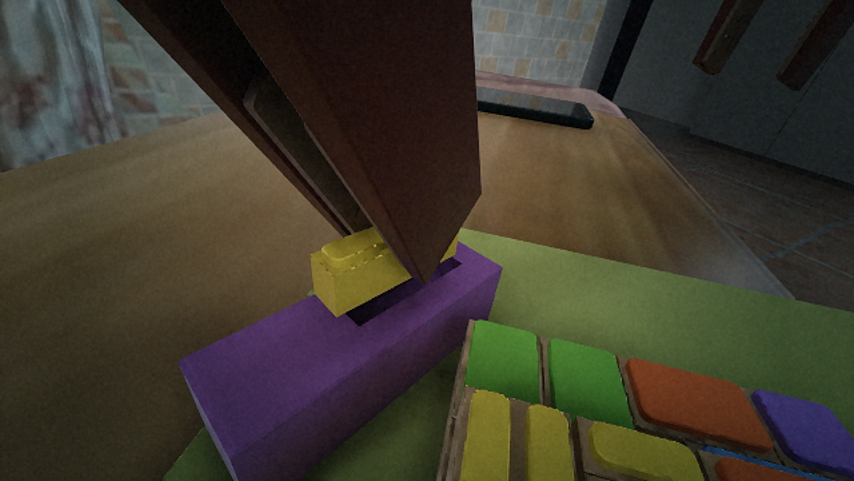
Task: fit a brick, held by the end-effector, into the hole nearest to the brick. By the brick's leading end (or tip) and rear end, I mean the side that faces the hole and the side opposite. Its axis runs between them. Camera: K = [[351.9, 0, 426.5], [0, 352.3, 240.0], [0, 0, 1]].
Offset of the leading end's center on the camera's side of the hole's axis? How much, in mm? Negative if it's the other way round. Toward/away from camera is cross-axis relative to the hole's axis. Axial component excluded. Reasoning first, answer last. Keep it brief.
Leading end at (391, 272), hole at (404, 281)
Gap along the axis ≈ 6.0 mm
Pushed straight in, it lands at (390, 293)
Its miss has a component of 13.0 px towards the camera
Scale that way ≈ 2.91 px/mm
Offset = 13.0 / 2.91 = 4.5 mm
=> +4.5

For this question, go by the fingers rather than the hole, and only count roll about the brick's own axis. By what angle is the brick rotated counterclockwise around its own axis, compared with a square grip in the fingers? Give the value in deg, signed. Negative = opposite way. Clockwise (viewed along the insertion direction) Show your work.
Across its leading end, its midline runs from (325, 305) to (443, 246)
Square in the fingers, that would run from (337, 315) to (431, 240)
So it's rolled about 13° clockwise
=> -13

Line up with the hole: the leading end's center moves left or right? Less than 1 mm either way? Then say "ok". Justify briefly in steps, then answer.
Leading end at (391, 272), hole at (404, 281)
Gap along the axis ≈ 6.0 mm
Pushed straight in, it lands at (390, 293)
Its miss has a component of 12.9 px left
Scale that way ≈ 4.38 px/mm
Offset = 12.9 / 4.38 = 2.9 mm
=> right

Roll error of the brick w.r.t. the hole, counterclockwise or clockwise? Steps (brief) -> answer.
Across its leading end, its midline runs from (325, 305) to (443, 246)
Matched to the hole, that would run from (327, 307) to (441, 245)
So it's rolled about 3° clockwise
=> clockwise
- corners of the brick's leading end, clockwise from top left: (314, 293), (432, 239), (455, 254), (336, 317)
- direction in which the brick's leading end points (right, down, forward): [-0.10, 0.82, 0.56]
